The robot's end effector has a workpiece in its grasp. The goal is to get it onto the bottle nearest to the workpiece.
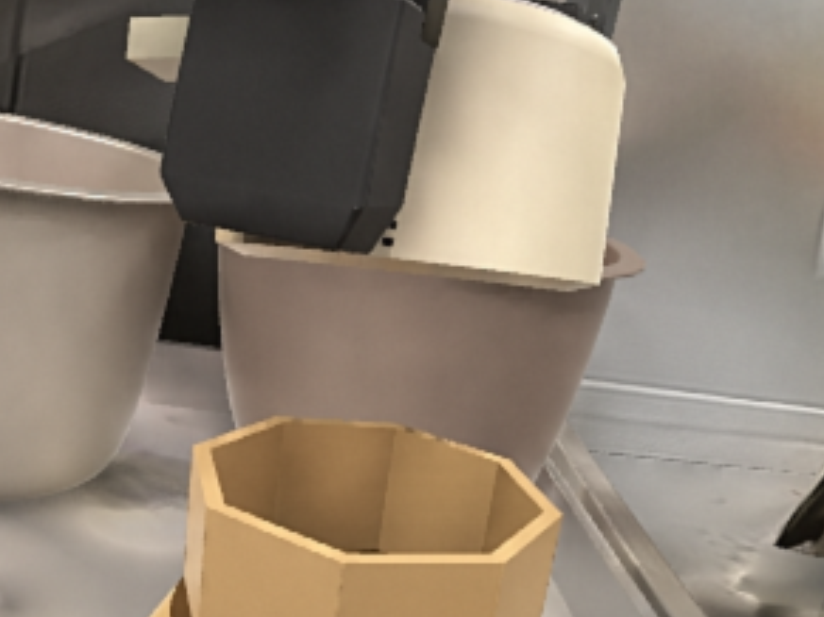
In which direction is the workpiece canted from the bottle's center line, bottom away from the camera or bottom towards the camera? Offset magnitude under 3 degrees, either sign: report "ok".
towards
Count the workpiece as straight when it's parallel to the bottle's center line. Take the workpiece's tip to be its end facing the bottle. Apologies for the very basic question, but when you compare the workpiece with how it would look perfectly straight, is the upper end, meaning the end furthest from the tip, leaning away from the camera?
Yes
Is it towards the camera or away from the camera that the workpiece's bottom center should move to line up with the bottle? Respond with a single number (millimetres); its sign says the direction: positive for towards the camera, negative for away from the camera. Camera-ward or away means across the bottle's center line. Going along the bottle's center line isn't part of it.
17.7
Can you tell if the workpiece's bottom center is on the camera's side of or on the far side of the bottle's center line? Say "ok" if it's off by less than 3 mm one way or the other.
far side
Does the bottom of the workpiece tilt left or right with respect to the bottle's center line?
right
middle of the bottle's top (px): [374, 481]
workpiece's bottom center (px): [405, 274]
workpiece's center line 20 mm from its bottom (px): [435, 69]
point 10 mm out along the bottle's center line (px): [392, 365]
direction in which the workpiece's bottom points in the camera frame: [-0.13, 0.99, 0.08]
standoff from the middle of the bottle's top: 14.2 mm
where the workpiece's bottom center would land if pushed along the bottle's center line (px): [383, 414]
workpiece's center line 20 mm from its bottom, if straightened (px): [444, 66]
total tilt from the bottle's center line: 10 degrees
